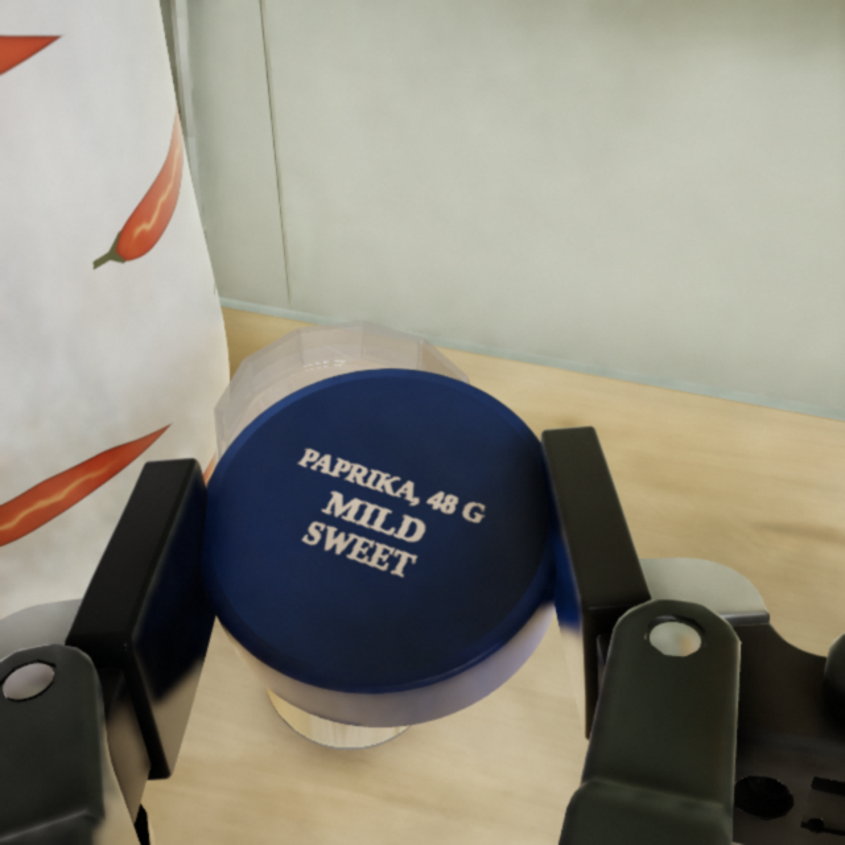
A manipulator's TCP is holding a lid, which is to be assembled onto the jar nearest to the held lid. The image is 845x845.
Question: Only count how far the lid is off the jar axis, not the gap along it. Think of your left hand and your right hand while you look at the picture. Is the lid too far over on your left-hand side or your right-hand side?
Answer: It's too far over on the right-hand side.

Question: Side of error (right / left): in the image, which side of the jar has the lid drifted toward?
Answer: Right

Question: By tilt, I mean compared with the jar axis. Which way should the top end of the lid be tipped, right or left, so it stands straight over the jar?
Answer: It should be tipped right.

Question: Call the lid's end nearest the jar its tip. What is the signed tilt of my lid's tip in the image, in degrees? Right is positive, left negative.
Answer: 7°

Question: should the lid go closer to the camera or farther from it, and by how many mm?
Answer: farther from the camera, 28.4 mm

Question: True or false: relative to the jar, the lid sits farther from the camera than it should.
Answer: False

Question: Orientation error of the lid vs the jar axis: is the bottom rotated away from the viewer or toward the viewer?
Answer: Away

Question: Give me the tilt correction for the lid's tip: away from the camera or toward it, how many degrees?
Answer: Toward the camera, 2°
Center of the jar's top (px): x=348, y=418
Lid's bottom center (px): x=387, y=555
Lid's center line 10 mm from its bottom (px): x=378, y=522
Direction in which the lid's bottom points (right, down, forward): [0.09, 0.57, 0.82]
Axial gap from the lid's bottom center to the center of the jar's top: 4.6 mm
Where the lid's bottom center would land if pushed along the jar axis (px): x=387, y=570
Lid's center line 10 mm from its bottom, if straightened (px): x=388, y=519
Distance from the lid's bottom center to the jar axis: 29.0 mm
